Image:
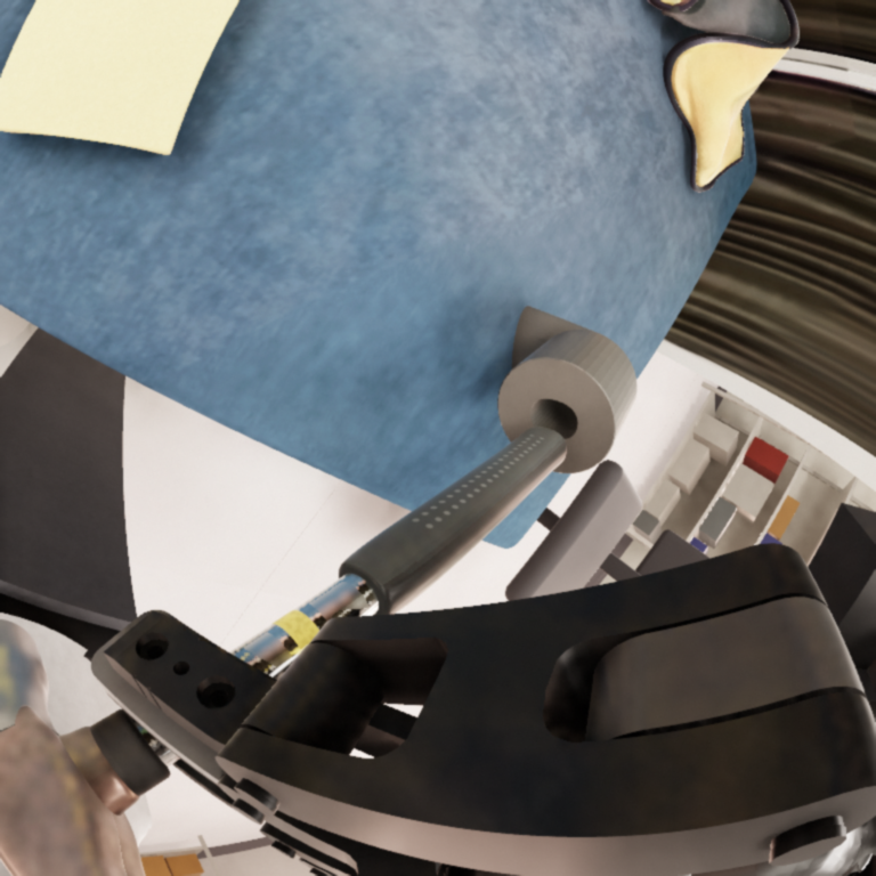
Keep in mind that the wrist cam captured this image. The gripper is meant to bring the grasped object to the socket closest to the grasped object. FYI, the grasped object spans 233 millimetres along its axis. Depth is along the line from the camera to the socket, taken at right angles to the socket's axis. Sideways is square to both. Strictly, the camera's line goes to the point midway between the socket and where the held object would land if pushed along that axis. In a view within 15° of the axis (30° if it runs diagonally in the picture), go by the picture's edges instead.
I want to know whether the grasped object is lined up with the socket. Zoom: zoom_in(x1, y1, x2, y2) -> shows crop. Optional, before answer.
zoom_in(380, 300, 650, 570)
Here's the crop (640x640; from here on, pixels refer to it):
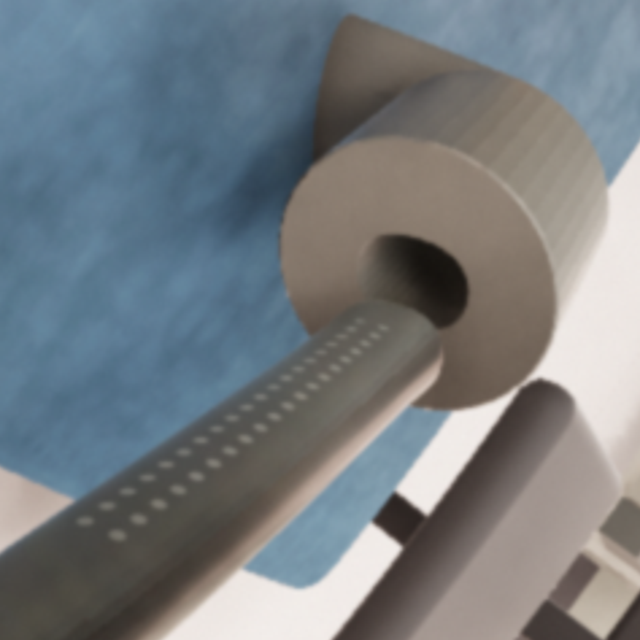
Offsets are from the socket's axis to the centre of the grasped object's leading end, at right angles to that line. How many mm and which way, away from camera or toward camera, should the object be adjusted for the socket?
7 mm toward the camera.
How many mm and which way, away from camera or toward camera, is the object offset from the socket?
7 mm away from the camera.
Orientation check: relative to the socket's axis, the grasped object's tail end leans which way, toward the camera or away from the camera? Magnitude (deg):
12 degrees toward
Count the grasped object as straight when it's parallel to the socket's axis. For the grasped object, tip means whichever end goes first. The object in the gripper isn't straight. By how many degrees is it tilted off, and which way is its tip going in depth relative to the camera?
12°, tip away from the camera
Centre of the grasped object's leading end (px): (392, 343)
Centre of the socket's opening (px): (411, 282)
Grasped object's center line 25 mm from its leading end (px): (345, 383)
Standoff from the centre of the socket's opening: 11 mm
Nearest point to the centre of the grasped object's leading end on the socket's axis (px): (390, 307)
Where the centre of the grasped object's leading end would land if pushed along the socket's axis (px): (413, 317)
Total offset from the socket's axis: 8 mm
